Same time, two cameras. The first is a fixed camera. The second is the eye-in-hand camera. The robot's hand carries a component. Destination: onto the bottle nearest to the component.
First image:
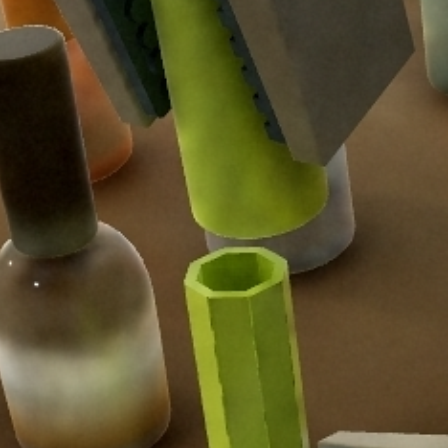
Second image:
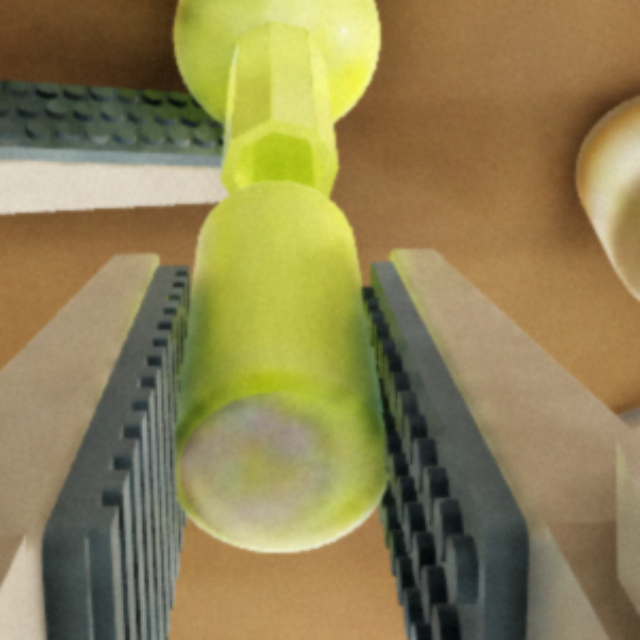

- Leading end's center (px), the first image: (260, 206)
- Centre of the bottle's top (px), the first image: (235, 271)
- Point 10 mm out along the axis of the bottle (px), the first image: (224, 200)
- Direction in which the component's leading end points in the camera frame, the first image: [0.21, 0.84, 0.49]
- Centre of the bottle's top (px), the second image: (279, 173)
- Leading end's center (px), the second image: (276, 248)
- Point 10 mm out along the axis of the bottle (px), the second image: (280, 216)
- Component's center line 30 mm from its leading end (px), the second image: (278, 420)
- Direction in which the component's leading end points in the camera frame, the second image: [-0.03, -0.46, 0.89]
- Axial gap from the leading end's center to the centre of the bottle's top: 6.4 mm
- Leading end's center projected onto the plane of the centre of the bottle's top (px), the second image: (275, 220)
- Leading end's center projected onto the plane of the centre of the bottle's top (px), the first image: (266, 250)
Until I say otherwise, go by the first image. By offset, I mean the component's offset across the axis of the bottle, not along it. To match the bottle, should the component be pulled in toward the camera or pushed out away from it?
Pulled in
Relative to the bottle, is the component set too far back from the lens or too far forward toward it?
Too far back from the lens, 4.0 mm.
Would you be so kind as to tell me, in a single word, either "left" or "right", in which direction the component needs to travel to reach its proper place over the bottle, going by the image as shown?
left
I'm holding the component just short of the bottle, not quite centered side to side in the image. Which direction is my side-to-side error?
Rightward.
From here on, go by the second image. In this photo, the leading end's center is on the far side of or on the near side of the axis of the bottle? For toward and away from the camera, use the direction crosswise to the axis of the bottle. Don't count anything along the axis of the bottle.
Far side
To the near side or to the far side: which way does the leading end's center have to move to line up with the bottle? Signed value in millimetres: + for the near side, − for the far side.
+5.8
